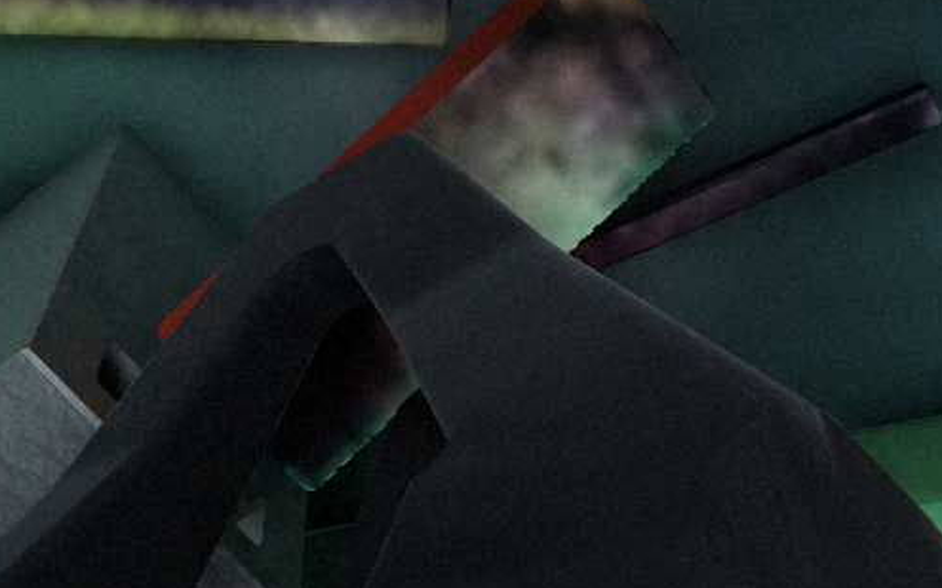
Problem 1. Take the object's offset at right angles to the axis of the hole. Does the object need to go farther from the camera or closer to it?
Closer to the camera, by 3 mm.
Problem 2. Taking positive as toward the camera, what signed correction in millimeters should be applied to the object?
+3 mm
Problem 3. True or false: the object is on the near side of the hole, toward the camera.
False
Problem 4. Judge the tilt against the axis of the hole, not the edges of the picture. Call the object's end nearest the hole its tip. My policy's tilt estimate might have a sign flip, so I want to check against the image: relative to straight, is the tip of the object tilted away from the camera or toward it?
The tip is tilted toward the camera.
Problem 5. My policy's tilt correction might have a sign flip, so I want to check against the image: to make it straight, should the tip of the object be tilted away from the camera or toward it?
The tip should be tilted away from the camera.
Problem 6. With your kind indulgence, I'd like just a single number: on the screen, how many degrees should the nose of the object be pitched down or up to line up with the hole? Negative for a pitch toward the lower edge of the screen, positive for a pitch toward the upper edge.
+7°
